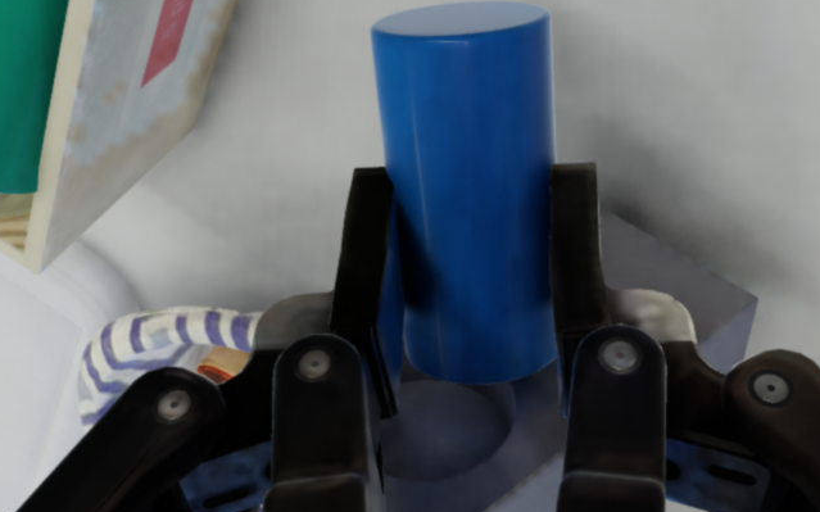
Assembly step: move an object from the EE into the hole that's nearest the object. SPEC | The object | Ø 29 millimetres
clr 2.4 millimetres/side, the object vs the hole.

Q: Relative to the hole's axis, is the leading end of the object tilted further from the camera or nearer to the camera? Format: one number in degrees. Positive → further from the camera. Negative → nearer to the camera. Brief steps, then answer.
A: If it were straight, the object would be seen about 45° from end-on
It's seen about 61° from end-on
Its rear end leans 61 - 45 = 16° further from the camera, so its leading end points nearer to the camera
Final answer: -16
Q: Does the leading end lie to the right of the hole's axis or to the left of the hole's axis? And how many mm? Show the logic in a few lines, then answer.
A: Leading end at (483, 345), hole at (422, 404)
Gap along the axis ≈ 5.9 mm
Pushed straight in, it lands at (483, 367)
Its miss has a component of 61.7 px to the right
Scale that way ≈ 5.4 px/mm
Offset = 61.7 / 5.4 = 11.4 mm
Final answer: right, 11.4 mm
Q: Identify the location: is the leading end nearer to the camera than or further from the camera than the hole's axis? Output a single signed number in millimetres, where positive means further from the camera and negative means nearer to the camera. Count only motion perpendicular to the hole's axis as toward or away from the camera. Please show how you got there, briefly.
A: Leading end at (483, 345), hole at (422, 404)
Gap along the axis ≈ 5.9 mm
Pushed straight in, it lands at (483, 367)
Its miss has a component of 35.8 px further from the camera
Scale that way ≈ 4.0 px/mm
Offset = 35.8 / 4.0 = 9.0 mm
Final answer: 9.0
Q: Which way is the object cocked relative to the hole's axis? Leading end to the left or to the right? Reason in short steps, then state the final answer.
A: Leading end at (483, 345)
50 mm back along its center line: (464, 78)
If it were straight, that would be at (485, 113)
The difference has a component of 18.4 px to the left
At about 6.32 px/mm, that's 18.4 / 6.32 = 2.9 mm
Its rear end leans asin(2.9 / 50) = 3° that way, so its leading end points to the right
Final answer: right
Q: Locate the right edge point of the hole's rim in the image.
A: (515, 402)
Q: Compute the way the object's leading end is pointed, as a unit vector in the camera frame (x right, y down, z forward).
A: [0.08, 0.91, 0.41]
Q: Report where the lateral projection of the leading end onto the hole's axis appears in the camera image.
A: (421, 382)
